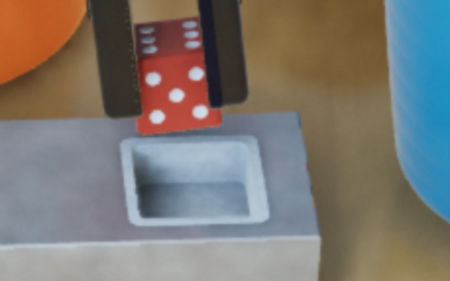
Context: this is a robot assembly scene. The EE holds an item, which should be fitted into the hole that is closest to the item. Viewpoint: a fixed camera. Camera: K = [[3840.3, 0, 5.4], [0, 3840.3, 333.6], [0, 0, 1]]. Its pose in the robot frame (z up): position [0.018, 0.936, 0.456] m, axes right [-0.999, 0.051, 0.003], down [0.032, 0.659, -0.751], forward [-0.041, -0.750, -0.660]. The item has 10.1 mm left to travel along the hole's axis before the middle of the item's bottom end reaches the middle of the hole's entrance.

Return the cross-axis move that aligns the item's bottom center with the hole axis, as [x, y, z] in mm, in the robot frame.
[-2.7, 6.7, 0.0]
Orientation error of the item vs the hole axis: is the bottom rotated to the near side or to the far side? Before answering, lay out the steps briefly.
Bottom at (177,112)
10 mm back along its center line: (172,63)
If it were straight, that would be at (179,68)
The difference has a component of 5.3 px to the far side
At about 3.41 px/mm, that's 5.3 / 3.41 = 1.6 mm
Its rear end leans asin(1.6 / 10) = 9° that way, so its bottom points to the near side
So: near side
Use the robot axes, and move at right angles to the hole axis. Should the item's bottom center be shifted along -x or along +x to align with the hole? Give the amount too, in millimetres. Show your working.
Move right ≈ 3.5 mm, along [-0.99, 0.11, 0.00]
Move to the far side ≈ -6.4 mm, along [-0.11, -0.99, 0.00]
x: 3.5 × -0.99 + -6.4 × -0.11 = -2.8 mm
So: -x, 2.8 mm
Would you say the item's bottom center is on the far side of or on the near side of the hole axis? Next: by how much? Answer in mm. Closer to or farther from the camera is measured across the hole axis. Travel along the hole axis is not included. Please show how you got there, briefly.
Bottom at (177,112), hole at (194,179)
Gap along the axis ≈ 10.1 mm
Pushed straight in, it lands at (175,157)
Its miss has a component of 22.1 px to the far side
Scale that way ≈ 3.47 px/mm
Offset = 22.1 / 3.47 = 6.4 mm
So: far side, 6.4 mm
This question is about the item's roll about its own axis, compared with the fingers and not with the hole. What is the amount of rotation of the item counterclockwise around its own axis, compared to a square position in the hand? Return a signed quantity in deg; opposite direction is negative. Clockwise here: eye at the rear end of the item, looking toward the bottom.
2
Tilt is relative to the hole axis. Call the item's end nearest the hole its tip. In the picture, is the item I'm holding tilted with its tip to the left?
No
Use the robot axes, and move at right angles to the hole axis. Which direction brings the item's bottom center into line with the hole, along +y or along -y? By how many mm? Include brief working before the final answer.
Move right ≈ 3.5 mm, along [-0.99, 0.11, 0.00]
Move to the far side ≈ -6.4 mm, along [-0.11, -0.99, 0.00]
y: 3.5 × 0.11 + -6.4 × -0.99 = 6.7 mm
So: +y, 6.7 mm
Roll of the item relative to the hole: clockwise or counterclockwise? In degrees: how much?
clockwise, 1°
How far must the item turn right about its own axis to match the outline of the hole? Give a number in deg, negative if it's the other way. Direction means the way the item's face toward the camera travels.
1
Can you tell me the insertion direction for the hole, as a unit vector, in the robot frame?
[0.00, 0.00, -1.00]
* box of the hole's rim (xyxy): [130, 141, 259, 219]
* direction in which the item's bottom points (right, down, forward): [0.12, 0.84, 0.52]
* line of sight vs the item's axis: 61°
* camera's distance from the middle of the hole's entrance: 69.2 cm
